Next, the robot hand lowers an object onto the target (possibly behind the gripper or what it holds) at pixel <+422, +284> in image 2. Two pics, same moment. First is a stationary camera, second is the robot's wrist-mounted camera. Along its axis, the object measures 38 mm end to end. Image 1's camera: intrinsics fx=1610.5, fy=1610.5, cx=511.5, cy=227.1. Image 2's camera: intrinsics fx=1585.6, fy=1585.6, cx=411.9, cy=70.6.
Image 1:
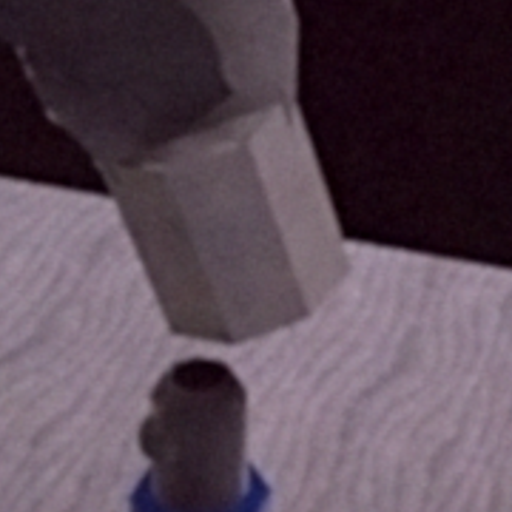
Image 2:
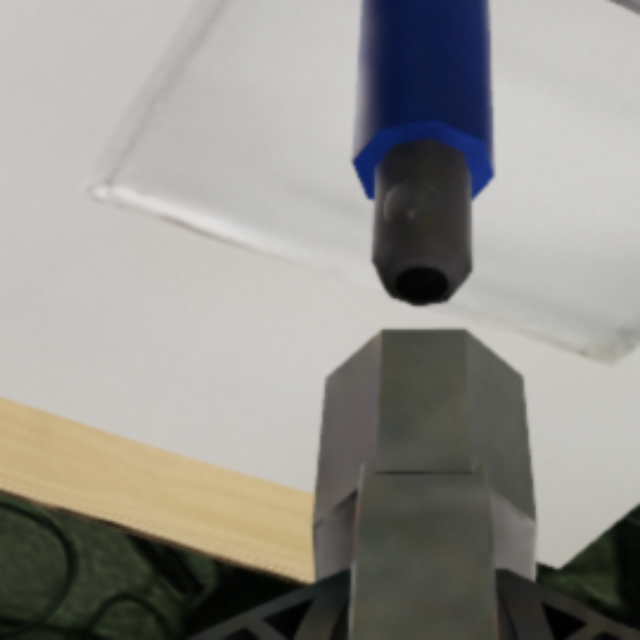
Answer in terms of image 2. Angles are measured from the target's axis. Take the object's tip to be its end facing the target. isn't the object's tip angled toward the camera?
no
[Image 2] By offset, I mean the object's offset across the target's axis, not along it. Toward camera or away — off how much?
5.1 mm away from the camera.
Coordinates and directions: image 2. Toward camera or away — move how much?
5.1 mm toward the camera.
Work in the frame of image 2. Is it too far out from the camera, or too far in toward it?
Too far out from the camera, 5.1 mm.
